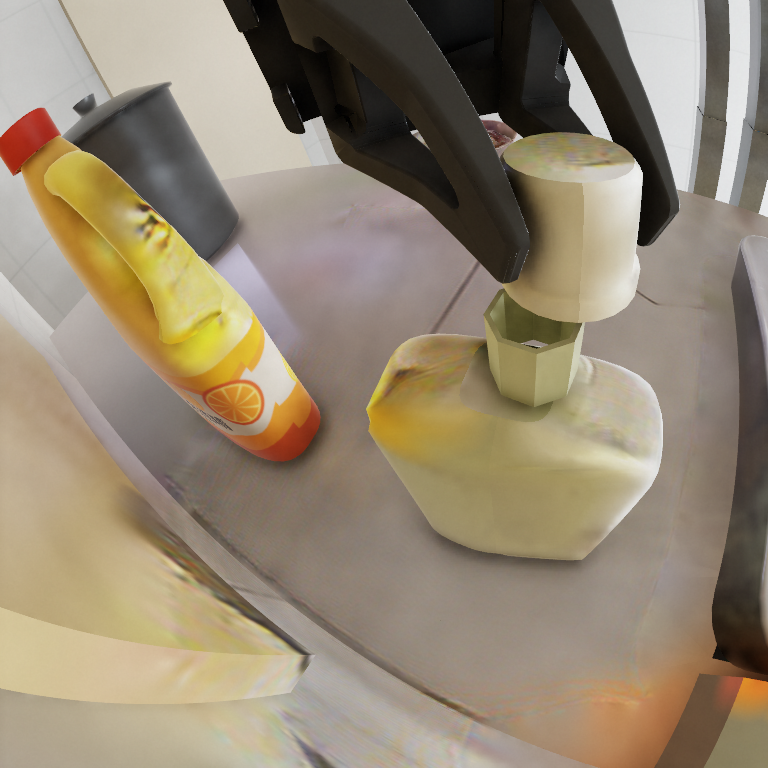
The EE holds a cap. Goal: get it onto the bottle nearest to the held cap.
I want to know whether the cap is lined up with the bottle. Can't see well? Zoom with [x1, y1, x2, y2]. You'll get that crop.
[380, 80, 730, 430]
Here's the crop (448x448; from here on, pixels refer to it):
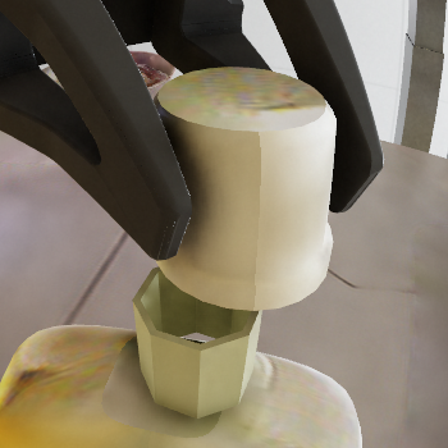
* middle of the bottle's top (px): (198, 299)
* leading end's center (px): (241, 244)
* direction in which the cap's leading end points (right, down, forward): [0.29, 0.57, 0.77]
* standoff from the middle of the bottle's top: 13 mm
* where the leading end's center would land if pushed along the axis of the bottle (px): (238, 299)
